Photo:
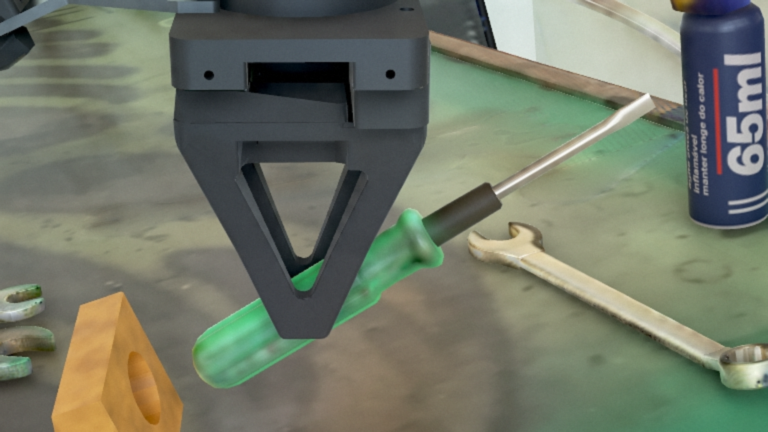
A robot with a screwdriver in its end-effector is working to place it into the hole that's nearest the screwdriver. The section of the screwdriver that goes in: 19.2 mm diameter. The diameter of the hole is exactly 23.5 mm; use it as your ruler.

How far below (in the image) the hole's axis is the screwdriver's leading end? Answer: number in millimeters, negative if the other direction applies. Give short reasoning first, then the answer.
Leading end at (199, 371), hole at (144, 388)
Gap along the axis ≈ 18.4 mm
Pushed straight in, it lands at (144, 389)
Its miss has a component of 1.1 px down in the image
Scale that way ≈ 3.25 px/mm
Offset = 1.1 / 3.25 = 0.3 mm
So: 0.3
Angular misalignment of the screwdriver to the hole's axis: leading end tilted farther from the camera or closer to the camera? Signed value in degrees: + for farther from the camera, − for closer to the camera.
2
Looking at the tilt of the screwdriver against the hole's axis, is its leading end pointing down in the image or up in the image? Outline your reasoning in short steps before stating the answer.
Leading end at (199, 371)
50 mm back along its center line: (336, 289)
If it were straight, that would be at (352, 321)
The difference has a component of 35.6 px up in the image
At about 3.31 px/mm, that's 35.6 / 3.31 = 10.8 mm
Its rear end leans asin(10.8 / 50) = 12° that way, so its leading end points down in the image
So: down
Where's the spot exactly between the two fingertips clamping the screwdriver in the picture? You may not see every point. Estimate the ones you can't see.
(303, 321)
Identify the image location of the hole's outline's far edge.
(155, 384)
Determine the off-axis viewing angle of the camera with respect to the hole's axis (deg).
72°
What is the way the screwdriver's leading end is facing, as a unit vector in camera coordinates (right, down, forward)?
[-0.85, 0.51, 0.14]
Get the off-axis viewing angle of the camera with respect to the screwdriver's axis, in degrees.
72°
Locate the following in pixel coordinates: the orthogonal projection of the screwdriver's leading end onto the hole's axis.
(199, 370)
